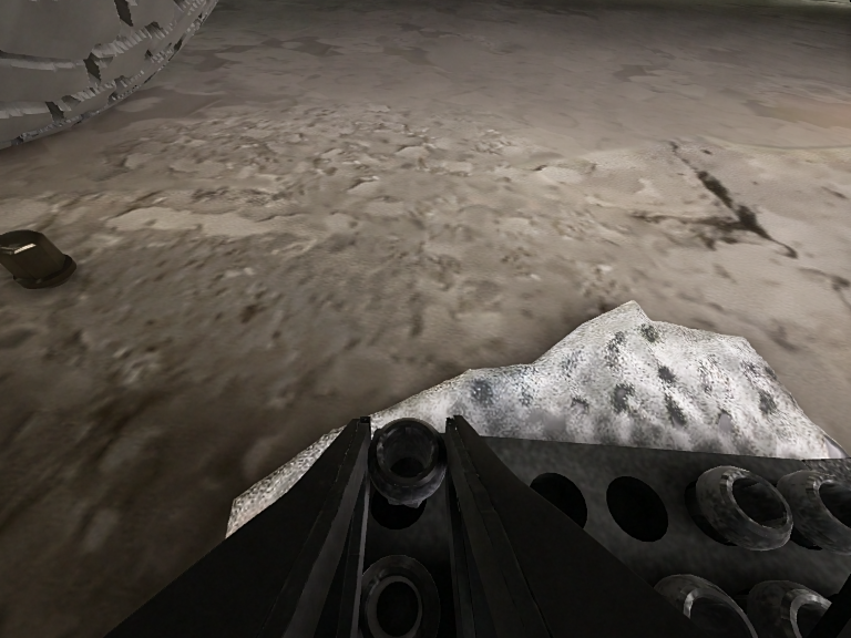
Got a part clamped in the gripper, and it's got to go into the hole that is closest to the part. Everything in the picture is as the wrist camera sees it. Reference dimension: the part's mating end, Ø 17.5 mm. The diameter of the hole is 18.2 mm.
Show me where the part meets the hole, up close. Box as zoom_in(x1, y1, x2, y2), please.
zoom_in(350, 410, 520, 580)
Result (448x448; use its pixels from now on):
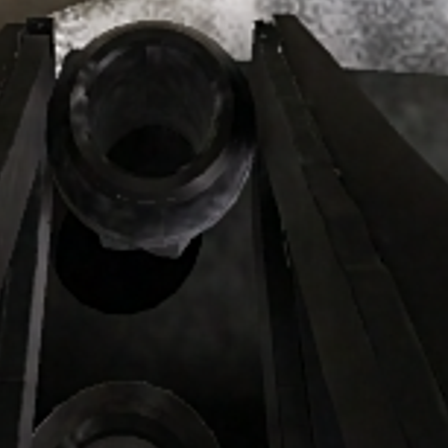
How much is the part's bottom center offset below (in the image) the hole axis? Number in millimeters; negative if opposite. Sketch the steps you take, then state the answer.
Bottom at [150, 184], hole at [125, 225]
Gap along the axis ≈ 1.0 mm
Pushed straight in, it lands at [150, 187]
Its miss has a component of 38.4 px toward the top of the picture
Scale that way ≈ 8.94 px/mm
Offset = 38.4 / 8.94 = 4.3 mm
Final answer: -4.3
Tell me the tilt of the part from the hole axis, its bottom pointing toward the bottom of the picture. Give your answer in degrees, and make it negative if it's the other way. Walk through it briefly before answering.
Bottom at [150, 184]
20 mm back along its center line: [151, 132]
If it were straight, that would be at [151, 131]
The difference has a component of 1.0 px toward the bottom of the picture
At about 9.83 px/mm, that's 1.0 / 9.83 = 0.1 mm
Its top leans asin(0.1 / 20) = 0° that way
Final answer: 0
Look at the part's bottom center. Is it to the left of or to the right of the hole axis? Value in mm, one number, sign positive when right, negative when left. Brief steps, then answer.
Bottom at [150, 184], hole at [125, 225]
Gap along the axis ≈ 1.0 mm
Pushed straight in, it lands at [150, 187]
Its miss has a component of 23.6 px right
Scale that way ≈ 8.28 px/mm
Offset = 23.6 / 8.28 = 2.9 mm
Final answer: 2.9
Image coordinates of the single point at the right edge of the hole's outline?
[203, 226]
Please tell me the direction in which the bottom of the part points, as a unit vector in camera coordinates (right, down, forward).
[-0.05, 0.64, 0.76]
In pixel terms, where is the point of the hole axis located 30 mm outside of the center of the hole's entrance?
[120, 146]
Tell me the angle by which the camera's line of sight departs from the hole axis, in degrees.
13°
